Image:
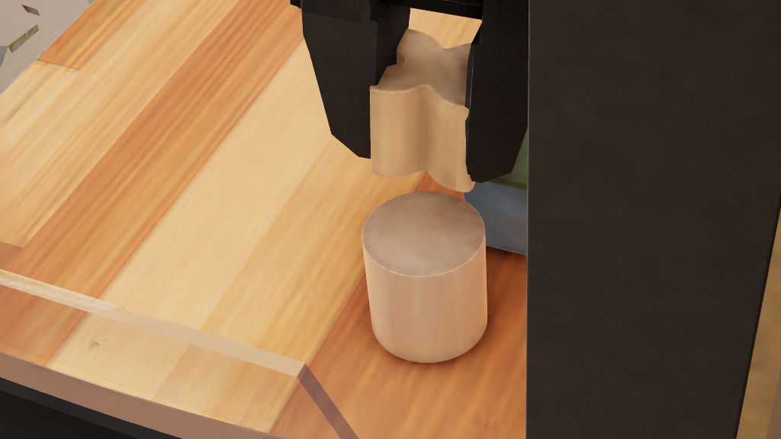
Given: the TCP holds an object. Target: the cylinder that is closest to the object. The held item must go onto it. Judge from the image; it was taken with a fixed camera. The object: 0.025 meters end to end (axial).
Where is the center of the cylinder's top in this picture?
(423, 231)
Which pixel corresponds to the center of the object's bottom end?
(434, 152)
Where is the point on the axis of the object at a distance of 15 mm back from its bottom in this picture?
(435, 102)
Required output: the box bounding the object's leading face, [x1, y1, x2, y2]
[368, 111, 497, 196]
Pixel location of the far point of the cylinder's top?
(420, 190)
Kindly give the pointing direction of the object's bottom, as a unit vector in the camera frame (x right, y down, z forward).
[0.00, 0.73, 0.68]
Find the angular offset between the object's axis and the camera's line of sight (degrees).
50
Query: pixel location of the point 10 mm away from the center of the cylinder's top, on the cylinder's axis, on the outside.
(421, 200)
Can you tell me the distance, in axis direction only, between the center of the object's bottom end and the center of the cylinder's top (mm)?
10.2
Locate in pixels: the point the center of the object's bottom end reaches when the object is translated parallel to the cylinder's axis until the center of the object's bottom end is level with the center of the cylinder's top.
(435, 184)
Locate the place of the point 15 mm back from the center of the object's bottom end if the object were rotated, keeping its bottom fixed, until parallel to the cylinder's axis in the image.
(431, 102)
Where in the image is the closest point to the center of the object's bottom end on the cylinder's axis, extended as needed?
(421, 199)
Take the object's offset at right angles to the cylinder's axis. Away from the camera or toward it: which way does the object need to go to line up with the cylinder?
toward
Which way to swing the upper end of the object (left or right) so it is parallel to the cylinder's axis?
left
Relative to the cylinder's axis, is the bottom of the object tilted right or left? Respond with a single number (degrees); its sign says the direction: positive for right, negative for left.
-4
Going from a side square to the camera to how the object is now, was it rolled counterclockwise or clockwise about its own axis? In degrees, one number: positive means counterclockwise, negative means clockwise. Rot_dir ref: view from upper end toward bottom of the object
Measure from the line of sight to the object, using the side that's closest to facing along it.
-15
